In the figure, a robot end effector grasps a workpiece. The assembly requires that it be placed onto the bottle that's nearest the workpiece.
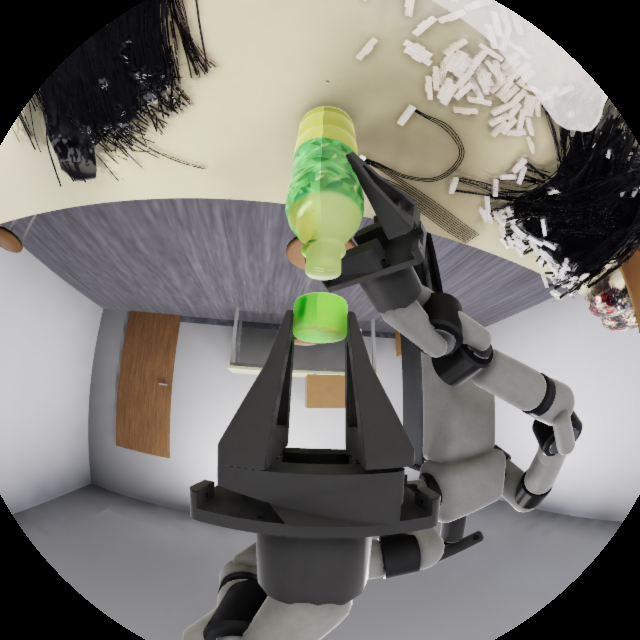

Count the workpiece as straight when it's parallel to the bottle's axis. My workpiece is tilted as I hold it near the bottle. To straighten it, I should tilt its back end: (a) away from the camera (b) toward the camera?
a
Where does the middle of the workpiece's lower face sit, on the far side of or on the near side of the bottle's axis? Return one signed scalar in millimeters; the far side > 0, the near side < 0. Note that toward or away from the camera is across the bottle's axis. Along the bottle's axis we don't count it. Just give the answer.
-16.2
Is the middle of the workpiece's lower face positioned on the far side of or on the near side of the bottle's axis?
near side
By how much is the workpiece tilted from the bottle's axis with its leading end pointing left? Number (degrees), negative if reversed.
-0.7
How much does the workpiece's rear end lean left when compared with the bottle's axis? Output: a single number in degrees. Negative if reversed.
0.7
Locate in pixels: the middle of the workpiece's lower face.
(320, 304)
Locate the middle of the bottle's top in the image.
(323, 272)
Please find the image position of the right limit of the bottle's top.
(341, 272)
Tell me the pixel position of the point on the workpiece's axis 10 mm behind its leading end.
(320, 320)
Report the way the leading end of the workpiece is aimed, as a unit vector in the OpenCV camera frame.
[0.03, -0.93, 0.37]
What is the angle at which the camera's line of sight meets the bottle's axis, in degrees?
61.2°
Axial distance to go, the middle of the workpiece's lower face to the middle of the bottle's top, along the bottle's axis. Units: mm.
29.3 mm
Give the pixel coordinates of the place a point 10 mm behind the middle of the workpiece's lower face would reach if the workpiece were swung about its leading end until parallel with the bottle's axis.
(320, 321)
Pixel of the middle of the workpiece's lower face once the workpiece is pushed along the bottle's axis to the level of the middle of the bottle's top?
(321, 259)
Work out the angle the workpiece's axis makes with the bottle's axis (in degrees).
3.9°
